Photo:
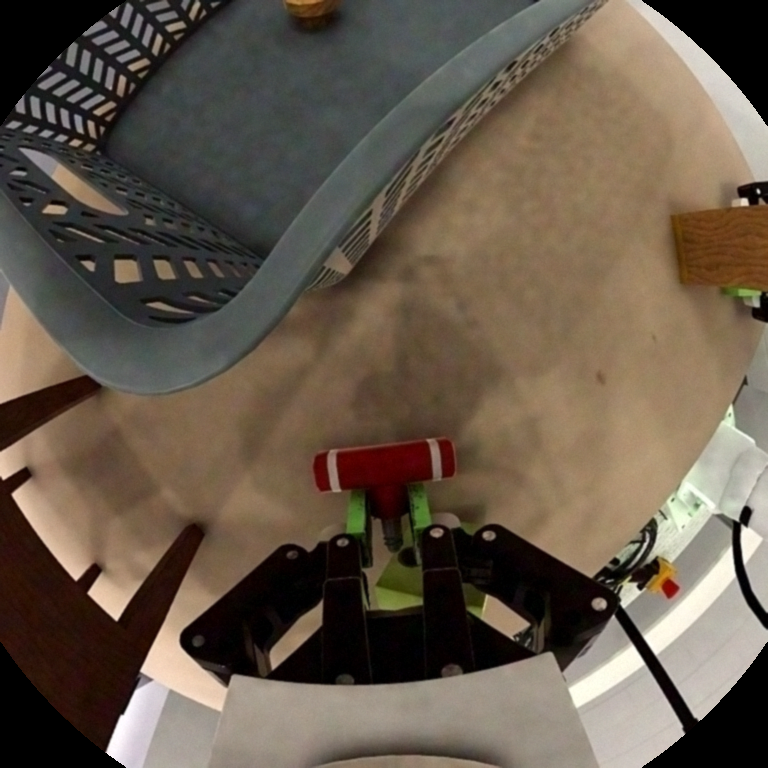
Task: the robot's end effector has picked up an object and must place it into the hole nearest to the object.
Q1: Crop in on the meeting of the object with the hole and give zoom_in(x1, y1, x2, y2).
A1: zoom_in(320, 500, 440, 620)
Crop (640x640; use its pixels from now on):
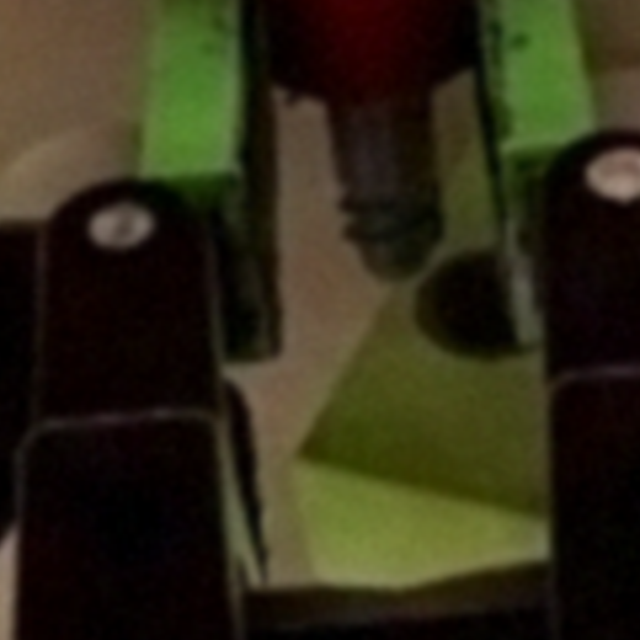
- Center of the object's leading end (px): (398, 269)
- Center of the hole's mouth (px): (494, 301)
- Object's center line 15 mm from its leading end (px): (382, 137)
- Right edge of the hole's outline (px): (560, 293)
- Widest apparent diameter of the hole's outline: 131 px
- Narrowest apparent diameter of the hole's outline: 91 px
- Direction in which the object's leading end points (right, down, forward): [0.11, 0.99, 0.04]
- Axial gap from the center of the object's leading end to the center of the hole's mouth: 12.5 mm
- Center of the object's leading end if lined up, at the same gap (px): (487, 218)
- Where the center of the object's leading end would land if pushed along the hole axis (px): (409, 352)
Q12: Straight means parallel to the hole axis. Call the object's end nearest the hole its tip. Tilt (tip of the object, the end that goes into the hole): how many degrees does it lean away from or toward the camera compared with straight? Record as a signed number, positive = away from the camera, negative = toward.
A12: -14°
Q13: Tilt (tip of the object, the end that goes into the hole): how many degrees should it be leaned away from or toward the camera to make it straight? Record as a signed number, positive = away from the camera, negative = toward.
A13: 14°
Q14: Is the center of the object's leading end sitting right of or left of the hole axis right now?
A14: Left
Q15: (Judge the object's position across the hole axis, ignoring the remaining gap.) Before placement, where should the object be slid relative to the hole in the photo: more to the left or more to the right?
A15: It should be slid more to the right.
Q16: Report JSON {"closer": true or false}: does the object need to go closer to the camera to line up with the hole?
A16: {"closer": false}
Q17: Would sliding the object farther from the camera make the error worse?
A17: No
